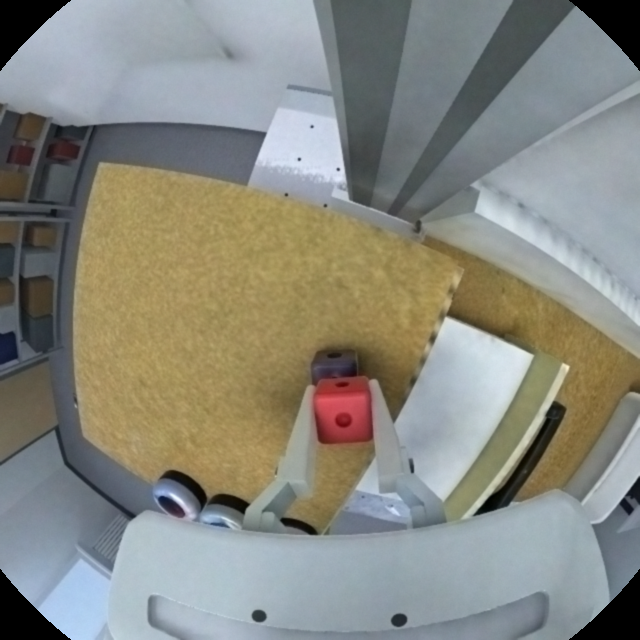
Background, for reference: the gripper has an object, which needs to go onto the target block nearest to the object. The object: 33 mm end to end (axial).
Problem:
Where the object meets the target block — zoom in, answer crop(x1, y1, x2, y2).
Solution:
crop(290, 350, 410, 470)
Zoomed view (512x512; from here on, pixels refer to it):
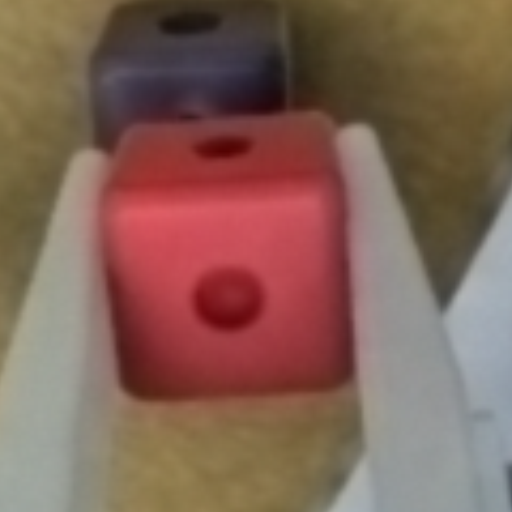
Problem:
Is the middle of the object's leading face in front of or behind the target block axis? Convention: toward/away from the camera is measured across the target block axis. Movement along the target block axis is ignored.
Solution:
behind
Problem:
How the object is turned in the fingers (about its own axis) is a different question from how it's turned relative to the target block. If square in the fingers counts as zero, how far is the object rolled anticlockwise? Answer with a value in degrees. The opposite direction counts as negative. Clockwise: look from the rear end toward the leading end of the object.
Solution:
-1
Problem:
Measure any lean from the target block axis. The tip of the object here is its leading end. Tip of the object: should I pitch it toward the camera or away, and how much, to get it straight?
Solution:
Toward, 7°
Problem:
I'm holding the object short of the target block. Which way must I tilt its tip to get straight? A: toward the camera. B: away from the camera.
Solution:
A
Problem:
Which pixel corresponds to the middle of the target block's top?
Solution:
(189, 148)
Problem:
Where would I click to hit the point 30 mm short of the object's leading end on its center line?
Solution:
(229, 290)
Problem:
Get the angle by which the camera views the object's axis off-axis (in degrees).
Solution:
21 degrees
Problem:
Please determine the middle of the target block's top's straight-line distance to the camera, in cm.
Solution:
20.6 cm
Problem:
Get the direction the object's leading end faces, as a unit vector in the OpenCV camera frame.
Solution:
[0.11, -0.08, 0.99]
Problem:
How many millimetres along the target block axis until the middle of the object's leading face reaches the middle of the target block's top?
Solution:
16 mm
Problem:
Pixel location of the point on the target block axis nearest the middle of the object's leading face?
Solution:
(181, 190)
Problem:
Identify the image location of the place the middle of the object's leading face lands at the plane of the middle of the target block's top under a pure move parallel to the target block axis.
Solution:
(239, 169)
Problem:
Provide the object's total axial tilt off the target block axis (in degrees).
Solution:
7 degrees
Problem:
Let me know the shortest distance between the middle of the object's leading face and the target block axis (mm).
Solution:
9 mm
